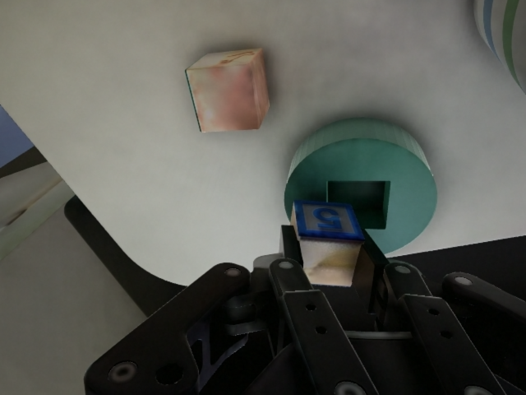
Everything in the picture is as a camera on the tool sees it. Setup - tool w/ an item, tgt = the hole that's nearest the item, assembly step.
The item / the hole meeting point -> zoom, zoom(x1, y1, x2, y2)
zoom(210, 110, 430, 330)
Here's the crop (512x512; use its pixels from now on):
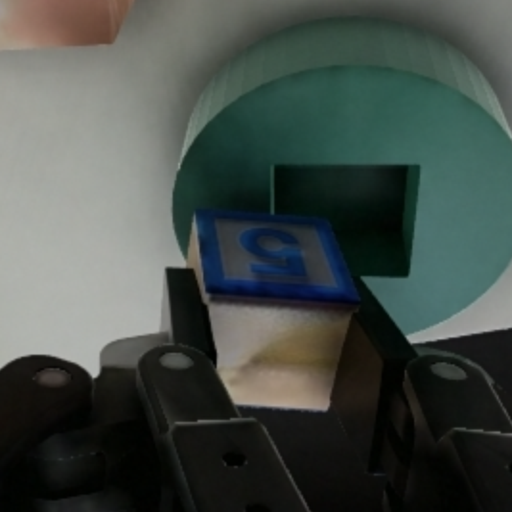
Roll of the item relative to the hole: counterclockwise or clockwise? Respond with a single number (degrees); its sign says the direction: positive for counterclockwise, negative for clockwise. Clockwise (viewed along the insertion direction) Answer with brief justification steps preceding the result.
Across its leading end, its midline runs from (185, 262) to (314, 271)
Matched to the hole, that would run from (185, 272) to (315, 260)
So it's rolled about 12° clockwise
=> -12
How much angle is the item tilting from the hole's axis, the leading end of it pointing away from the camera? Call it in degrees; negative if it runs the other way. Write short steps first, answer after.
If it were straight, the item would be seen about 40° from end-on
It's seen about 37° from end-on
Its rear end leans 40 - 37 = 3° towards the camera, so its leading end points away from the camera
=> +3
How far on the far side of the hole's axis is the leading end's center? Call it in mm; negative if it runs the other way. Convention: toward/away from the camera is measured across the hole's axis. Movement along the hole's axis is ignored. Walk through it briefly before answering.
Leading end at (250, 266), hole at (341, 222)
Gap along the axis ≈ 6.6 mm
Pushed straight in, it lands at (252, 248)
Its miss has a component of 27.6 px away from the camera
Scale that way ≈ 3.61 px/mm
Offset = 27.6 / 3.61 = 7.6 mm
=> +7.6
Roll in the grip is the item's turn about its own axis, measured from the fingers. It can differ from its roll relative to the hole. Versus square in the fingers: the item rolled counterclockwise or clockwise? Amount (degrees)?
clockwise, 2°
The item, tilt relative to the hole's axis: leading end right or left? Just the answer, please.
left
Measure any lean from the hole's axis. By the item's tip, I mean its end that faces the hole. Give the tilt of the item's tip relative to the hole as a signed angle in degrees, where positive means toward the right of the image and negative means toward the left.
-11°
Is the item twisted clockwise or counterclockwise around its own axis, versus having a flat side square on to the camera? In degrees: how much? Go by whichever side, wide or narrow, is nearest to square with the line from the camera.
clockwise, 20°
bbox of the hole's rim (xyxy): [270, 164, 421, 277]
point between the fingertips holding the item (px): (254, 319)
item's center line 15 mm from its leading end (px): (260, 310)
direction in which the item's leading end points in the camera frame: [0.01, -0.52, 0.86]
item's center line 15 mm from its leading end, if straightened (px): (246, 313)
